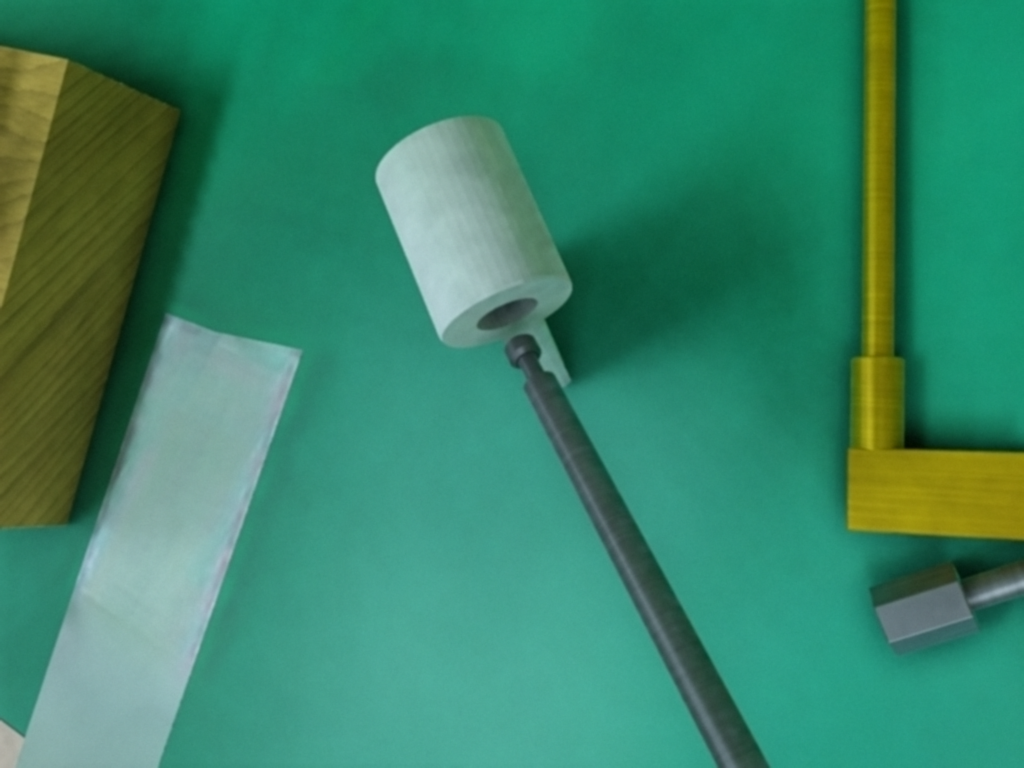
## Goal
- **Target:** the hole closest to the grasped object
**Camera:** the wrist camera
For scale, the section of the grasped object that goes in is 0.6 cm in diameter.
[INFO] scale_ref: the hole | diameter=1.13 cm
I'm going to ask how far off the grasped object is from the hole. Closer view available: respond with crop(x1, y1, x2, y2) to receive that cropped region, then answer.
crop(410, 270, 650, 510)
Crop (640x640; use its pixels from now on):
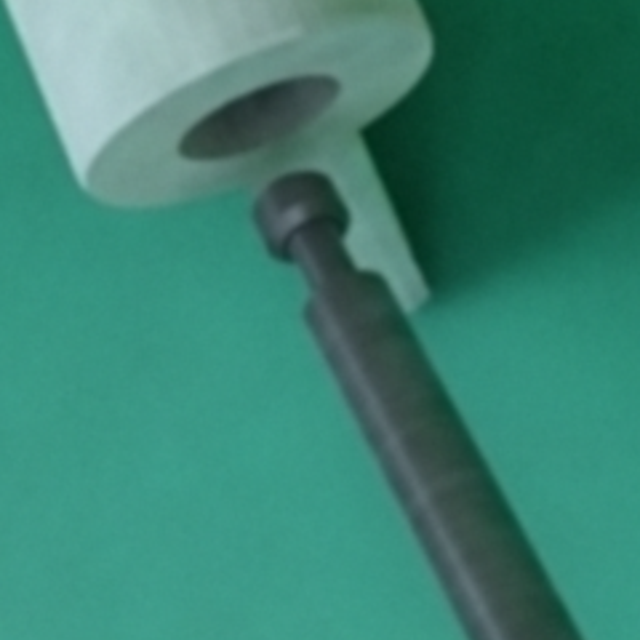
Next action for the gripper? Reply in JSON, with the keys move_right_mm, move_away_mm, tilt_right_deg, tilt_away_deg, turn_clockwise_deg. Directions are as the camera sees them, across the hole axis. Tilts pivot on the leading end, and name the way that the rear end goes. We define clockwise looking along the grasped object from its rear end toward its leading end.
{"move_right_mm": 0.2, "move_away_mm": -7.4, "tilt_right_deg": -4, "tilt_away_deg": 24, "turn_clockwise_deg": 0}
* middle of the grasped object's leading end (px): (289, 196)
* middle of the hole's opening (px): (259, 118)
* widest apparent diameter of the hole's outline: 176 px
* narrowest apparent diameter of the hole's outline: 56 px
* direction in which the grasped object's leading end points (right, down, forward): [-0.35, -0.70, 0.63]
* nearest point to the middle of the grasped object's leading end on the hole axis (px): (278, 163)
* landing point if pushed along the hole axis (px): (270, 152)
